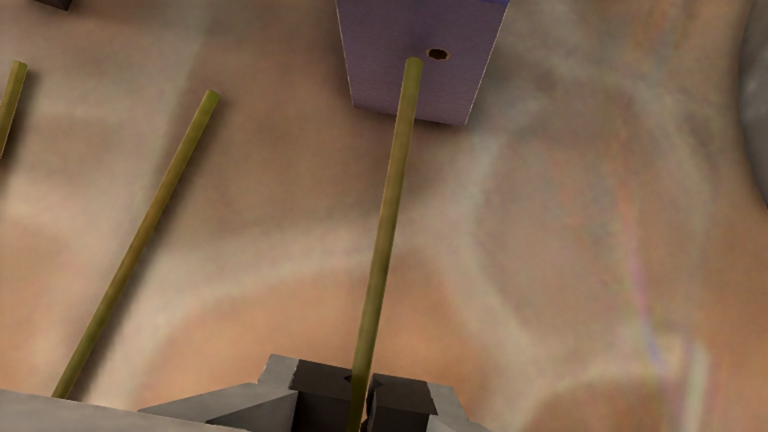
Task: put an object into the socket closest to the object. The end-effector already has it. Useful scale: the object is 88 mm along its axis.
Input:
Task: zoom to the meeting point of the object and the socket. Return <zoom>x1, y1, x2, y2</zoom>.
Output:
<zoom>340, 0, 520, 180</zoom>
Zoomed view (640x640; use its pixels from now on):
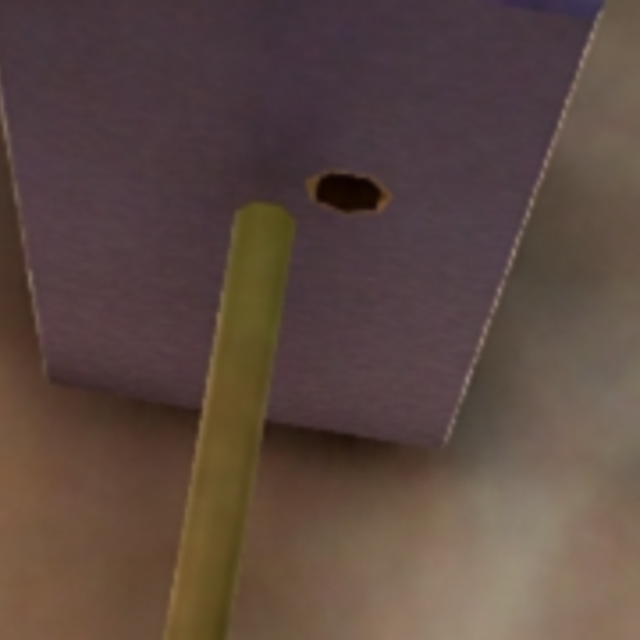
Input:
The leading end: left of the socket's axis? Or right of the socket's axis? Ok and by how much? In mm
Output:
5 mm left
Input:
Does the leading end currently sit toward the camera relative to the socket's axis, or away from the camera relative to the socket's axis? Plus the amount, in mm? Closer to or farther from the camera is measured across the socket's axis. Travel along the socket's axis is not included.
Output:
1 mm toward
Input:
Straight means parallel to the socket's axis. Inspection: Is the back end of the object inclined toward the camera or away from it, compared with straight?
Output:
The back end is inclined 5° toward the camera.
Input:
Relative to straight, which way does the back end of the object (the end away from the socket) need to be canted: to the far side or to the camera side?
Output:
Far side
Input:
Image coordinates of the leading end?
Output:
(265,218)
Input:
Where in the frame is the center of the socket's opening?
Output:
(347,193)
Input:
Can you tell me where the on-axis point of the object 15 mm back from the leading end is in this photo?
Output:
(227,433)
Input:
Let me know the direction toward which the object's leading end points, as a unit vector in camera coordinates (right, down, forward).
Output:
[0.17, -0.94, 0.29]
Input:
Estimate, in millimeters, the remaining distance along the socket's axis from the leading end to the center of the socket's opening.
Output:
3 mm
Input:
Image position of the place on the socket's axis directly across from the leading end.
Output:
(340,235)
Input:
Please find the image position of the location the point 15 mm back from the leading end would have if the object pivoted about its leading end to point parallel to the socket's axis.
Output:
(224,441)
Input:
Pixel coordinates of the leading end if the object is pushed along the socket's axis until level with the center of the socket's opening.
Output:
(273,176)
